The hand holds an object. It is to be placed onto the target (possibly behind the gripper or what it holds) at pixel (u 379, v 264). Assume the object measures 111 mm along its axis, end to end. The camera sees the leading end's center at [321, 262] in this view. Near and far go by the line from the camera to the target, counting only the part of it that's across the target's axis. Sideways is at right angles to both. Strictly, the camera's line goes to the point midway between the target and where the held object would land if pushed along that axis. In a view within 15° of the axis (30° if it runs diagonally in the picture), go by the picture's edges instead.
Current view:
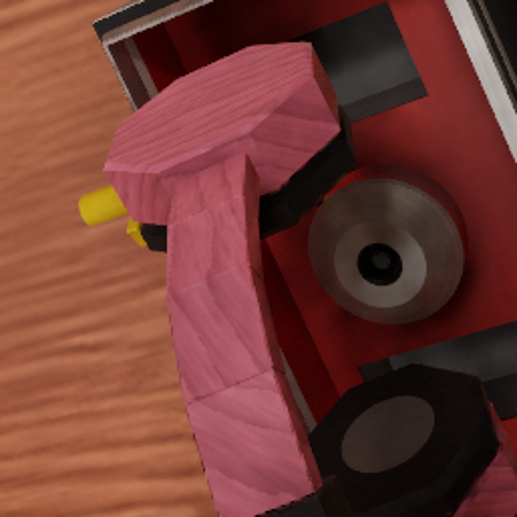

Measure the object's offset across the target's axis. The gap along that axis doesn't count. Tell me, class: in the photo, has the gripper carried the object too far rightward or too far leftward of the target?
It has carried it too far leftward.

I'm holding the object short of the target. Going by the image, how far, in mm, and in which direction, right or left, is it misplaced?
12 mm, left

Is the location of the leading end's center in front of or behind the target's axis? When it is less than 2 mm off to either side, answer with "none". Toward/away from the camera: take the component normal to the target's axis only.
none

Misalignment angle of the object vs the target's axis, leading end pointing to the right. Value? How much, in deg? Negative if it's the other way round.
-15

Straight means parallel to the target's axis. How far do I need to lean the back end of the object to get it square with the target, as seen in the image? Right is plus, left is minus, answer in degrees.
-15°

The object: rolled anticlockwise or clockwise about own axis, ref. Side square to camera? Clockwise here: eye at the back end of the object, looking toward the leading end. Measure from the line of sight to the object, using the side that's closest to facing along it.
anticlockwise
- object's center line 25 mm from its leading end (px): [325, 325]
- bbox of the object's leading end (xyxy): [169, 40, 457, 457]
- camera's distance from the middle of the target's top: 27.6 cm
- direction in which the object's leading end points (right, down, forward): [-0.01, -0.31, 0.95]
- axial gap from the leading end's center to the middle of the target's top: 12 mm
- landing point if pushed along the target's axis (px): [333, 239]
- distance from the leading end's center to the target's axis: 12 mm
